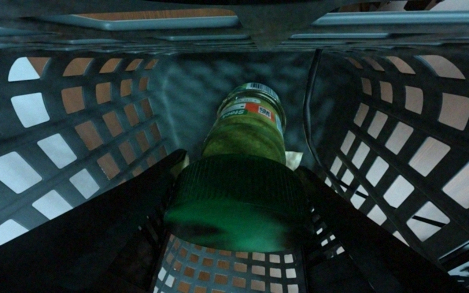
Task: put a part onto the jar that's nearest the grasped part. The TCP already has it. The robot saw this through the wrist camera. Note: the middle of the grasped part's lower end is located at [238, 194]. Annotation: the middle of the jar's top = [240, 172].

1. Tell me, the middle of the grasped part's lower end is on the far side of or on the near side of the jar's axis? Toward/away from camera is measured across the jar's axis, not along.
near side

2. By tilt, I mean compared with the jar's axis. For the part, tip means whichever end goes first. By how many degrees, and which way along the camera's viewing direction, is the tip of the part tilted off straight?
10° toward the camera

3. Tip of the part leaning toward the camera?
Yes

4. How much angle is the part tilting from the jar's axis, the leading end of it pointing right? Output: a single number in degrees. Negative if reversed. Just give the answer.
-6

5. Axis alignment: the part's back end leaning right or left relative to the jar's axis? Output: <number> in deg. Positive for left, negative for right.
-6
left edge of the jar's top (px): [199, 165]
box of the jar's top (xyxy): [199, 136, 282, 198]
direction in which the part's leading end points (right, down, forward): [0.07, -0.71, 0.70]
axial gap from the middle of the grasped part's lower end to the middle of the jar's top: 26.2 mm
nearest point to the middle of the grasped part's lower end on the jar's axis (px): [234, 204]
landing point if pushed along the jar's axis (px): [243, 162]
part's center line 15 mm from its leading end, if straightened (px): [234, 220]
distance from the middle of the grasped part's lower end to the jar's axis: 9.7 mm
